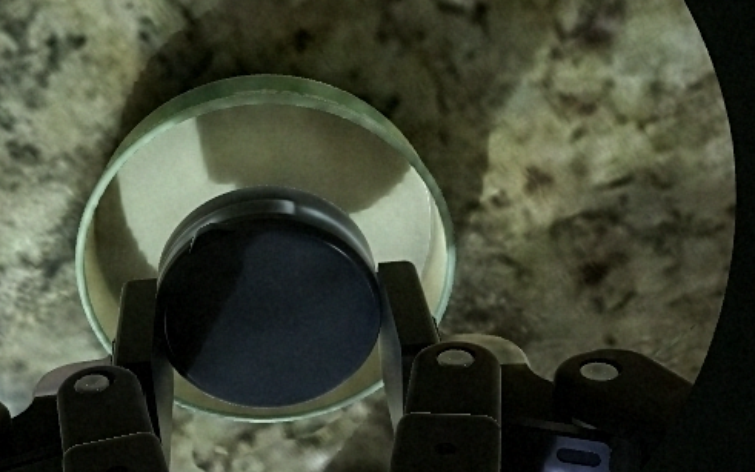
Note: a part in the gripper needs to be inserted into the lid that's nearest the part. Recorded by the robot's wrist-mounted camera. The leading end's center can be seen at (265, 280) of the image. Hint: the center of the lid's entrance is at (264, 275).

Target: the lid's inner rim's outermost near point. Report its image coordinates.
(257, 103)
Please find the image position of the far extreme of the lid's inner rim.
(270, 418)
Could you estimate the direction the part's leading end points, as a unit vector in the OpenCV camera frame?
[0.01, -0.55, 0.83]
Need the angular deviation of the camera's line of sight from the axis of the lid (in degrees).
31°
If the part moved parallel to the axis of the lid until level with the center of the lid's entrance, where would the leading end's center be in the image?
(265, 258)
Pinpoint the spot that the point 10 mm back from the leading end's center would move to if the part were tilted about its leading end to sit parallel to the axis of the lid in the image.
(267, 310)
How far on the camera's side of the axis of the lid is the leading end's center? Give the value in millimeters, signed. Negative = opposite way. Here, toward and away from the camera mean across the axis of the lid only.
3.8
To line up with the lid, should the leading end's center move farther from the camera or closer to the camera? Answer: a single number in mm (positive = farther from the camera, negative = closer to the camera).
3.8
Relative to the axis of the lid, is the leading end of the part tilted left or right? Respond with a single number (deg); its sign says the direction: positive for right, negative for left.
0
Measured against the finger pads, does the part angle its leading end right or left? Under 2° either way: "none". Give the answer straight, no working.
none
